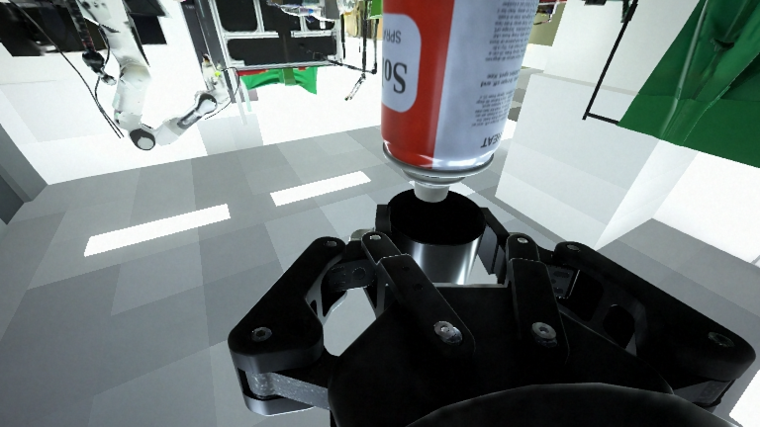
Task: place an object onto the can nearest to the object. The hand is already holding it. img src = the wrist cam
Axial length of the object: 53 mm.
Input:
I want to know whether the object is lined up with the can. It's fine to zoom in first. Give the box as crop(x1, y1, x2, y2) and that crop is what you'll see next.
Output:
crop(370, 170, 510, 310)
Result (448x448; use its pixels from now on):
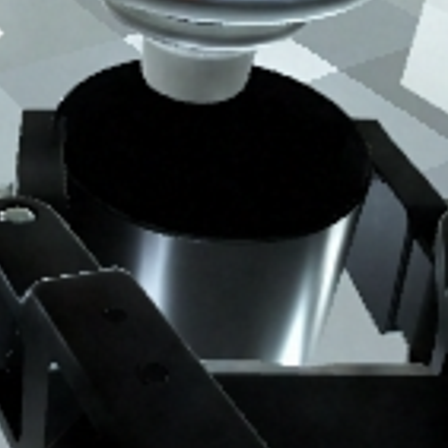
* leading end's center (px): (208, 135)
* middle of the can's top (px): (194, 77)
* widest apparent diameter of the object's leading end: 324 px
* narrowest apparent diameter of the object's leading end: 183 px
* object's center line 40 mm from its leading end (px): (181, 304)
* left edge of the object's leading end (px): (53, 113)
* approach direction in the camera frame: [0.02, -0.81, -0.59]
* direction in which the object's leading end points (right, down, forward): [0.02, -0.81, -0.59]
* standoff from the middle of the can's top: 11 mm
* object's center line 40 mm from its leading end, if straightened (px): (181, 304)
